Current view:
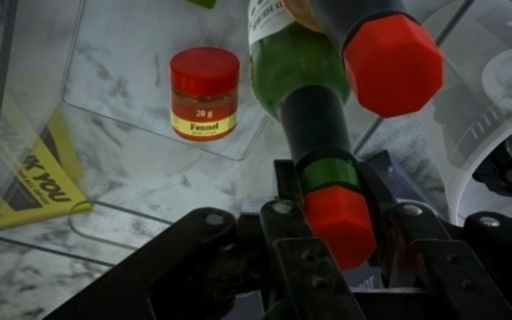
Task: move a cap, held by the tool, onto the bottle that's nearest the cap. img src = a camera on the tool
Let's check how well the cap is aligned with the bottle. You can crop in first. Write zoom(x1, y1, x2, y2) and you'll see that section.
zoom(260, 170, 390, 300)
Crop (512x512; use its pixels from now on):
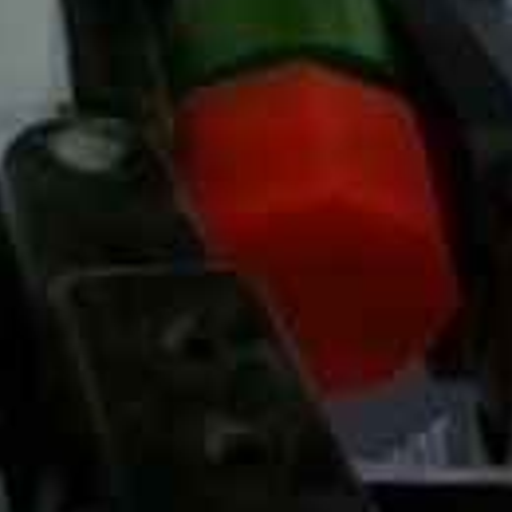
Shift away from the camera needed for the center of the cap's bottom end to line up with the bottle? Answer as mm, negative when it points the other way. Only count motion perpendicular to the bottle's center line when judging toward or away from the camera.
-0.5
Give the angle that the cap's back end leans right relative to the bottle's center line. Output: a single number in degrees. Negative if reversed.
0
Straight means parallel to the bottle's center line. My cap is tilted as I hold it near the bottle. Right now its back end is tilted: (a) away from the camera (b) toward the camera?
b
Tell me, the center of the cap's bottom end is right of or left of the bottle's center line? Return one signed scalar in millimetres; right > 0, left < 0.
-1.5
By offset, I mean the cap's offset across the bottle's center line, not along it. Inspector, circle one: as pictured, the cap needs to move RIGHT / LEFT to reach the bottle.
Right
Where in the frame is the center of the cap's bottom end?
[279, 176]
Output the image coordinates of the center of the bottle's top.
[288, 133]
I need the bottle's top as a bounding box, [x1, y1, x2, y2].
[168, 44, 408, 215]
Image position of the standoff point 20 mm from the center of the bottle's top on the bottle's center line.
[333, 321]
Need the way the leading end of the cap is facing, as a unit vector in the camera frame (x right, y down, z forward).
[-0.02, -0.59, 0.81]
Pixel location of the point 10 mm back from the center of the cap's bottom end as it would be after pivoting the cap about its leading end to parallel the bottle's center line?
[301, 269]
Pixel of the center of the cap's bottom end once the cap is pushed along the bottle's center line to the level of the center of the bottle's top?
[271, 141]
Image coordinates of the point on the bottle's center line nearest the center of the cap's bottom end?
[296, 168]
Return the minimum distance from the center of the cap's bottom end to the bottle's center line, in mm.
1.6 mm
